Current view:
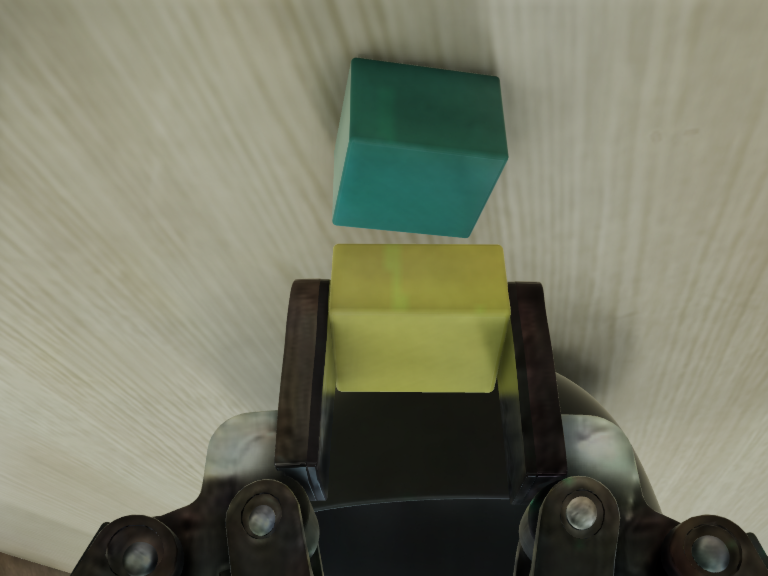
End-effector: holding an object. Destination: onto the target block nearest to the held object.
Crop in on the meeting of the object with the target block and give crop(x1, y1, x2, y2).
crop(190, 0, 620, 430)
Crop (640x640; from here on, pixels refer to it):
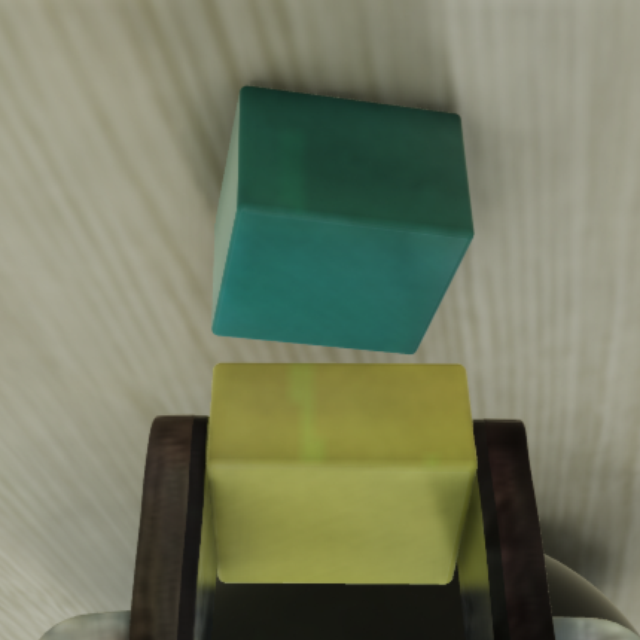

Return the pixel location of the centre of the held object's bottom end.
[336, 427]

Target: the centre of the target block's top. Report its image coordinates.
[335, 290]

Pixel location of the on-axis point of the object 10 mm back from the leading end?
[337, 486]

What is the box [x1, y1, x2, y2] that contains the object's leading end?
[212, 358, 466, 486]

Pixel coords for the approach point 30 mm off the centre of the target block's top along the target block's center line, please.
[341, 464]

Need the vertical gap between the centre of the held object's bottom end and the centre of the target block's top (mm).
26.3

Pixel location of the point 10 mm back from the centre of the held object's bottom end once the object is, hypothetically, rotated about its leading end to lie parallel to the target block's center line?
[338, 492]

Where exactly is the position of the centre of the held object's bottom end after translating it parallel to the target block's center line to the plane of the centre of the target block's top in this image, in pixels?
[331, 274]

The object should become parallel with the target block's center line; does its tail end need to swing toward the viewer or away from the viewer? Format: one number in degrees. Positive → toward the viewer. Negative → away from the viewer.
-8

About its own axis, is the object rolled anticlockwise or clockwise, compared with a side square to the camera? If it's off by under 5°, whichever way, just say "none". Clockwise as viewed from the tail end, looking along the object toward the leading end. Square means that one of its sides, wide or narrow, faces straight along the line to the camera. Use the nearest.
none

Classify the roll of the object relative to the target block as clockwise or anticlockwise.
Anticlockwise

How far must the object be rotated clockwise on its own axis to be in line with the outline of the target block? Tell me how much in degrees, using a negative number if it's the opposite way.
10

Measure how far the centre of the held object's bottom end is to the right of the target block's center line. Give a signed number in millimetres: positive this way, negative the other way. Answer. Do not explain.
-0.5

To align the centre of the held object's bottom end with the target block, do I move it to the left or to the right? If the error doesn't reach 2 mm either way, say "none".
none

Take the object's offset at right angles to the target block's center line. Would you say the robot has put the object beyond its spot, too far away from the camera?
No
